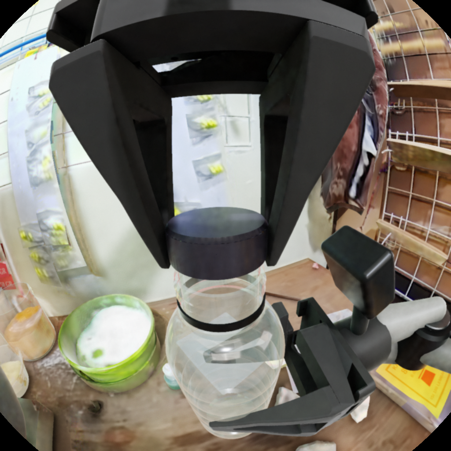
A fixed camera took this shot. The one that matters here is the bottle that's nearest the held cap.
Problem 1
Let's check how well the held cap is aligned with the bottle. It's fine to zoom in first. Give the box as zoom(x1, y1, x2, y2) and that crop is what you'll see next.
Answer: zoom(140, 160, 330, 350)
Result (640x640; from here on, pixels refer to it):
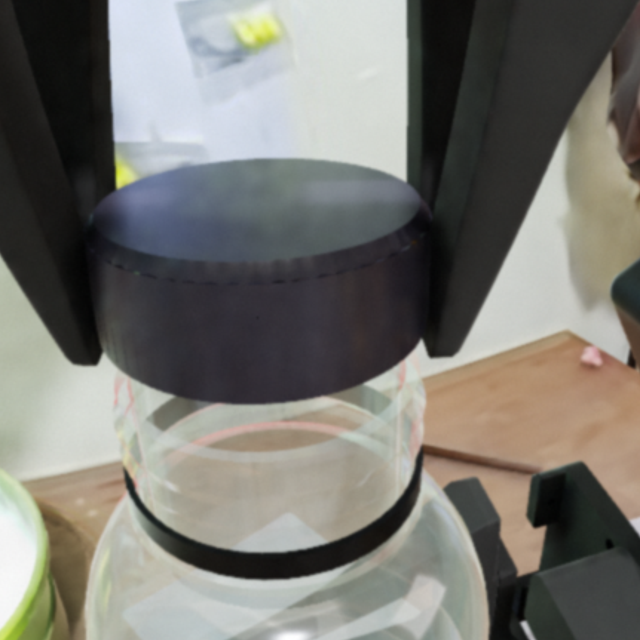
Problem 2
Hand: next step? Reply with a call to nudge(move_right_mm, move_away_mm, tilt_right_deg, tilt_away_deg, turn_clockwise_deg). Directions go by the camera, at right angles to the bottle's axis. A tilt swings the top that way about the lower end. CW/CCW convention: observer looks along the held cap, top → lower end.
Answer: nudge(0.1, -1.8, -1, 0, 0)
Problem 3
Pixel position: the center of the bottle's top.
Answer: x=266, y=363
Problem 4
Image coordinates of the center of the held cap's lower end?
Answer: x=262, y=311
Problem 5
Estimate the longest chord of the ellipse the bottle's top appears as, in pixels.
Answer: 304
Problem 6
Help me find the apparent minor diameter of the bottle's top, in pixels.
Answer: 164
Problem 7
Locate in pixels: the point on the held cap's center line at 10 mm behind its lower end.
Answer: x=257, y=231
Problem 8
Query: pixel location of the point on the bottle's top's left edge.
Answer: x=114, y=371
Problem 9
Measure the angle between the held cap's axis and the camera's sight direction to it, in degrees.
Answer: 63
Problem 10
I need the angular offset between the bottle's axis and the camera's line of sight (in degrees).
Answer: 58
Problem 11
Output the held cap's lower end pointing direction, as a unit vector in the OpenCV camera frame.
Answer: [0.03, 0.94, 0.33]
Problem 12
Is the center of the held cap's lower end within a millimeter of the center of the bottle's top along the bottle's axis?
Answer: no
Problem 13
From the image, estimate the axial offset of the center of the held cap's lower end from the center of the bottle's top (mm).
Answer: 6
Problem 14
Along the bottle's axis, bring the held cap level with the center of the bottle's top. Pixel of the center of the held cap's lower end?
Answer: x=265, y=356
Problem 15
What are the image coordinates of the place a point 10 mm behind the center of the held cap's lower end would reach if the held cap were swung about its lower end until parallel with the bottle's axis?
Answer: x=256, y=232
